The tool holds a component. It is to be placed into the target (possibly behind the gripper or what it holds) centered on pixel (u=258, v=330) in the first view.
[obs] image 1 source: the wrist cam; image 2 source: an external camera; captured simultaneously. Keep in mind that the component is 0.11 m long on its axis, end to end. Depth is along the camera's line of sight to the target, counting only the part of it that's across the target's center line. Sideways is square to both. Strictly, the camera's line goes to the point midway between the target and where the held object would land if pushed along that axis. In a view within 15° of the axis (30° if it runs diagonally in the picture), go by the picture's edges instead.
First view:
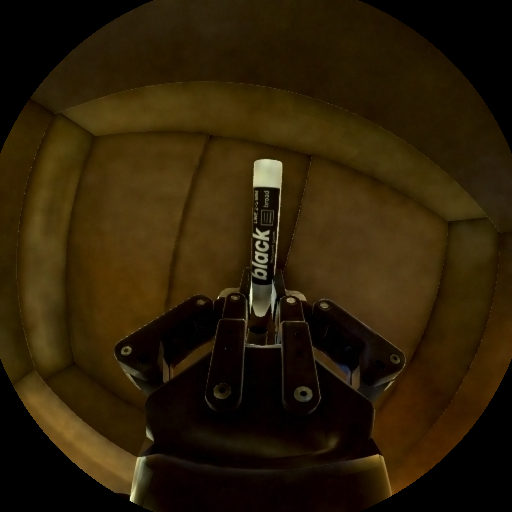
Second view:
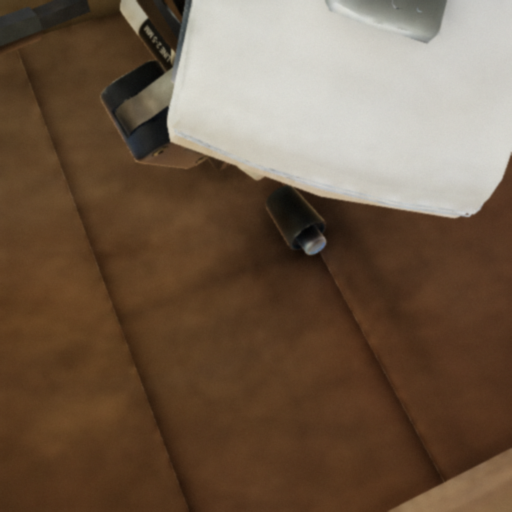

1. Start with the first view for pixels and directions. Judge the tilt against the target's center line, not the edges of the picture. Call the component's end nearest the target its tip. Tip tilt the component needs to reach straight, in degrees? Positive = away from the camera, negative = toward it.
-12.3°

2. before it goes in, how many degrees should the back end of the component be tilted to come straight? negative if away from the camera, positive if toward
-12.3°

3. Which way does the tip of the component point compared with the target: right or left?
Right

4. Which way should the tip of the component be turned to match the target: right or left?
Left

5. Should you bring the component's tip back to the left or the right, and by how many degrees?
The left, 3.6°
